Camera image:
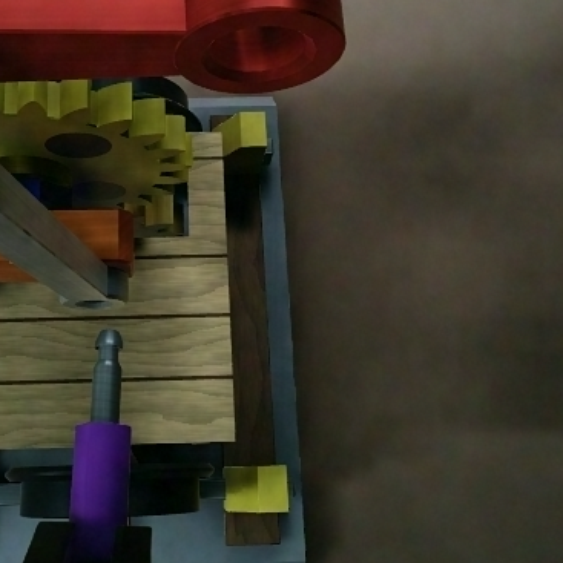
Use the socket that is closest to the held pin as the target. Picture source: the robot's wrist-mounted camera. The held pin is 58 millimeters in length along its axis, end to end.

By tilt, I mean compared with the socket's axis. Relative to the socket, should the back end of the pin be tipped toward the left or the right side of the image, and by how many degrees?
Toward the right side, 3 degrees
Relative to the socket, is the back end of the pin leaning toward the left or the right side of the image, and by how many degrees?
Toward the left side, 3 degrees
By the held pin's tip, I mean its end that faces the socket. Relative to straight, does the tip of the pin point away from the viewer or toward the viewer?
away
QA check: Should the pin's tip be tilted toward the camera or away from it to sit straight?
The tip should be tilted 6° toward the camera.
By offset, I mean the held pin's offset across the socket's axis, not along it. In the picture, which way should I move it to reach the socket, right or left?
left
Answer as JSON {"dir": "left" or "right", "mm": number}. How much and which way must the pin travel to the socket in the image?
{"dir": "left", "mm": 3.4}
